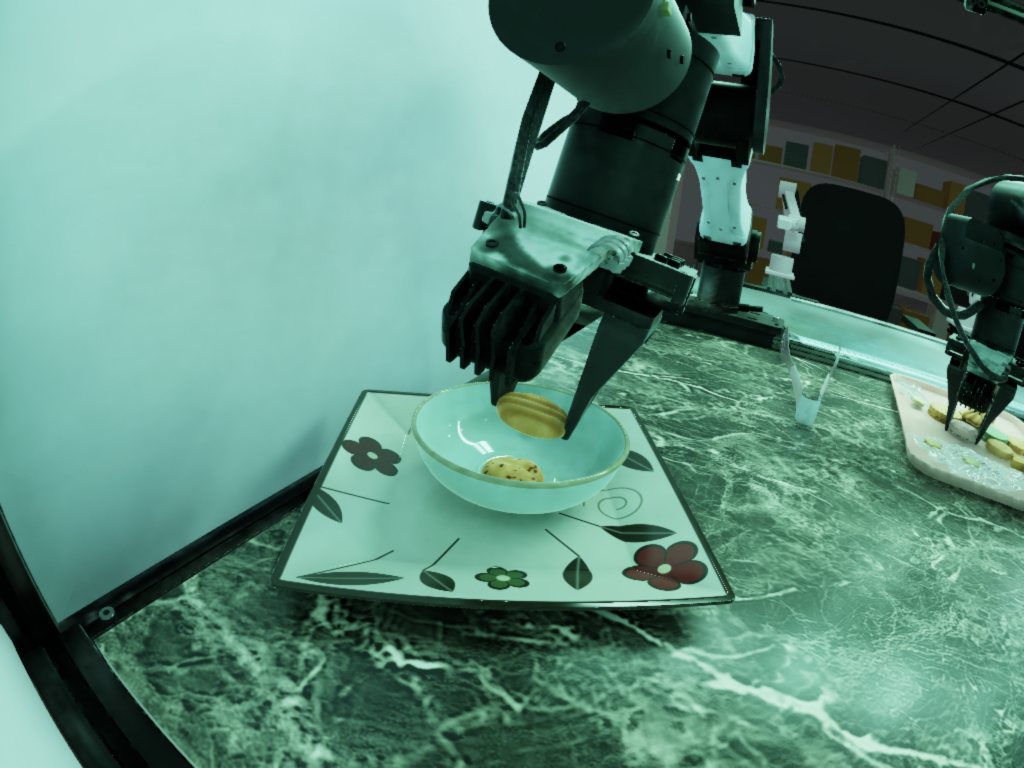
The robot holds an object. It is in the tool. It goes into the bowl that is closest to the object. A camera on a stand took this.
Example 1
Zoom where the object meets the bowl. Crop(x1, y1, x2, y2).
crop(320, 260, 760, 700)
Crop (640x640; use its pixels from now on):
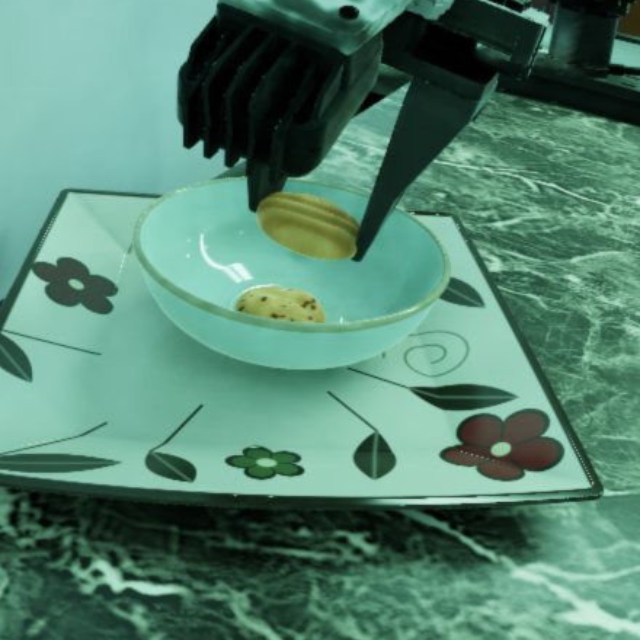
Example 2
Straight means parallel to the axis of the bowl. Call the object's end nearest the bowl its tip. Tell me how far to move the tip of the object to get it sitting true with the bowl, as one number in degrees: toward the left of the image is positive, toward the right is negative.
-12°
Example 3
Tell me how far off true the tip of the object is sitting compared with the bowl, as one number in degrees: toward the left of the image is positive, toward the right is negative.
12°
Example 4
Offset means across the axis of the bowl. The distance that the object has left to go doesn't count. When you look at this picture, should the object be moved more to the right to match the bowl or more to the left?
left
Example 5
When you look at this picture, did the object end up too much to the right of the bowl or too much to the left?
right
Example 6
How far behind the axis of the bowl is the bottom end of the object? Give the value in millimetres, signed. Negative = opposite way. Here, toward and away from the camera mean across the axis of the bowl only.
-17
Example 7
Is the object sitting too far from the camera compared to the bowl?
No
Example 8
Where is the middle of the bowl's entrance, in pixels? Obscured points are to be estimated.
[294, 239]
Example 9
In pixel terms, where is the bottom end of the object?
[307, 233]
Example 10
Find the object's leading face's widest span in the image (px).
109
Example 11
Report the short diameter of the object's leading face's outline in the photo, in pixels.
46
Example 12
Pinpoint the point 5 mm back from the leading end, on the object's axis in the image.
[311, 221]
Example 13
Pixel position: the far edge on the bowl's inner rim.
[301, 181]
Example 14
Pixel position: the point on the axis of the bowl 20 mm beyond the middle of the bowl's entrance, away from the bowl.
[299, 192]
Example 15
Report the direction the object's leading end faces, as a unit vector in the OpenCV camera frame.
[-0.29, 0.88, 0.38]
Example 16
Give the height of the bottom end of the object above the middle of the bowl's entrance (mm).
12
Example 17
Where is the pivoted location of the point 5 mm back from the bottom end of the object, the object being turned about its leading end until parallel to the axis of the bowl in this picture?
[308, 220]
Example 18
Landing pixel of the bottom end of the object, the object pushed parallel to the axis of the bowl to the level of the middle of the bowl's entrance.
[304, 261]
